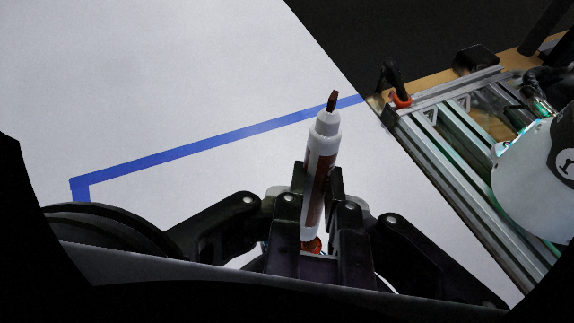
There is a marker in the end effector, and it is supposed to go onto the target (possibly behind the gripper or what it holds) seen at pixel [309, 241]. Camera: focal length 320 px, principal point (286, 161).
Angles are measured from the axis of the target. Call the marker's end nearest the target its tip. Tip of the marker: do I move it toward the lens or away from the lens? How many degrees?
Away from the lens, 11°
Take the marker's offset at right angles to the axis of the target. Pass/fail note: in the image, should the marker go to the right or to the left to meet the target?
To the right
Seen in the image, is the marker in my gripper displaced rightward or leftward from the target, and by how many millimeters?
Leftward, 5.4 mm
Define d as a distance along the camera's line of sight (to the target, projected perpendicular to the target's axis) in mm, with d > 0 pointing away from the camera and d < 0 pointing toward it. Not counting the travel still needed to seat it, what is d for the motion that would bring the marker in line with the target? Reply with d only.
-5.7
